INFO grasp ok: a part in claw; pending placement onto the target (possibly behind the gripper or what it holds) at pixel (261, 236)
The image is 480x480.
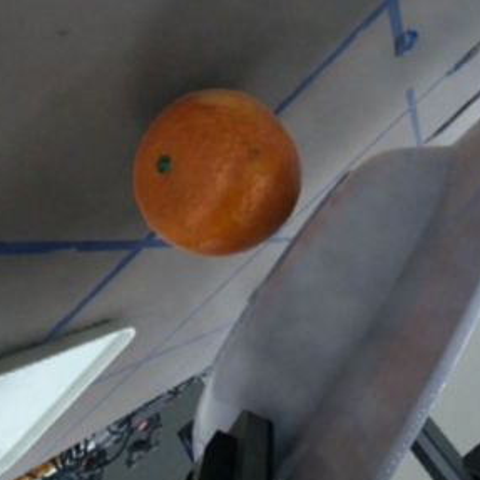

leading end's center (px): x=285, y=269
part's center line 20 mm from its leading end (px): x=323, y=298
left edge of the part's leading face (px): x=209, y=378
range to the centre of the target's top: 18.6 cm
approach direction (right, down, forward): [-0.61, -0.69, 0.39]
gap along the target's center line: 17.9 mm
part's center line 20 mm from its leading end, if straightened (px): x=315, y=308
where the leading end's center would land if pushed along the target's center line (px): x=260, y=236
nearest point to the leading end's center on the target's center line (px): x=285, y=268

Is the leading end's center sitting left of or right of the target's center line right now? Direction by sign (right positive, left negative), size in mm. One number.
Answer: -0.2

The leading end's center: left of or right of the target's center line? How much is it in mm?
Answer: 0.2 mm left

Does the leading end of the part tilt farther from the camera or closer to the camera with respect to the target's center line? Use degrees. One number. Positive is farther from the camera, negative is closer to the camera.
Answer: -5

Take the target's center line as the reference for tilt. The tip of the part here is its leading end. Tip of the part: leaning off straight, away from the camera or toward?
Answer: Toward

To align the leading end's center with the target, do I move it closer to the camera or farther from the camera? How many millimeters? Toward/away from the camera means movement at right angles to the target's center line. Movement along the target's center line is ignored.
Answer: Unclear from this view: somewhere between 5.0 mm closer and 7.0 mm farther. A closer look or another angle would help.
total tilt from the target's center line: 16°
